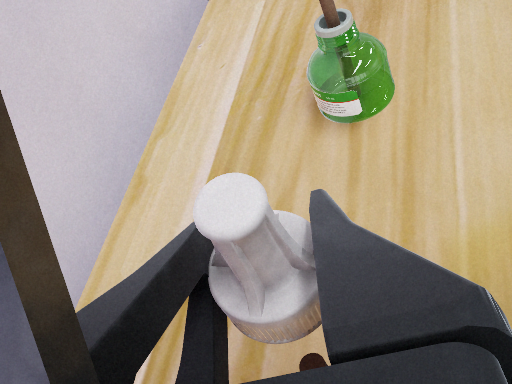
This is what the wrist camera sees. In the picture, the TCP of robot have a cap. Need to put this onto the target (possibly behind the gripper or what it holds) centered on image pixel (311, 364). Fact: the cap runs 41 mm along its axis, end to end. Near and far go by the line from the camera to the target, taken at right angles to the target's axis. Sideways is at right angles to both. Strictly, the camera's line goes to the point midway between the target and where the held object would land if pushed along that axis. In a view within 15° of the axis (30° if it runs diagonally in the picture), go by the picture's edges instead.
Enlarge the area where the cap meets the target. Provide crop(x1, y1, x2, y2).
crop(160, 114, 430, 384)
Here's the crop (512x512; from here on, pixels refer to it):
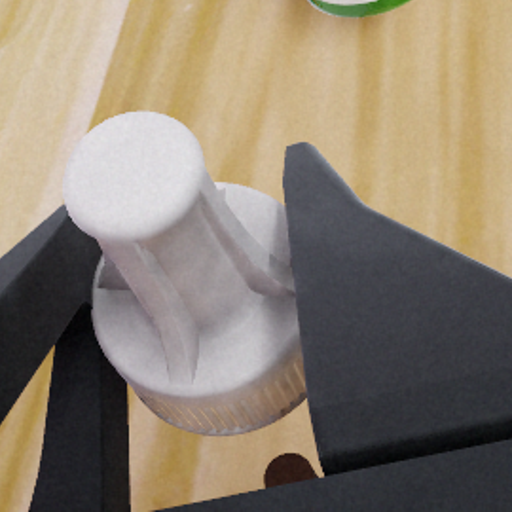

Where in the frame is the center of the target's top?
(287,475)

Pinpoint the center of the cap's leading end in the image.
(227,326)

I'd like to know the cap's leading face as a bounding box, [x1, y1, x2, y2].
[121, 227, 338, 436]

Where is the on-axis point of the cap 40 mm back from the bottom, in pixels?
(130,172)

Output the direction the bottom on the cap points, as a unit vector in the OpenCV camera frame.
[0.28, 0.53, 0.80]

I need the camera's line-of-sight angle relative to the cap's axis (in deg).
27°

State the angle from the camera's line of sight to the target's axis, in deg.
30°

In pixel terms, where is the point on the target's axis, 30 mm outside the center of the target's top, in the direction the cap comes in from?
(216,367)

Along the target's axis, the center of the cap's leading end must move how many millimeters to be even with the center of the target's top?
23.5 mm

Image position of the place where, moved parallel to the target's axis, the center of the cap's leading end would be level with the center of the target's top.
(279,411)

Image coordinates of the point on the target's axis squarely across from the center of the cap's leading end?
(233,393)

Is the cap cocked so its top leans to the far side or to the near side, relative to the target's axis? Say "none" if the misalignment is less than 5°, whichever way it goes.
near side

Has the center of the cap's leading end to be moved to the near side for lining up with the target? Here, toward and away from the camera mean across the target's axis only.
yes

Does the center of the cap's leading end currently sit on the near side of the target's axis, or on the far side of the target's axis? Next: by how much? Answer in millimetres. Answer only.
far side, 9.3 mm
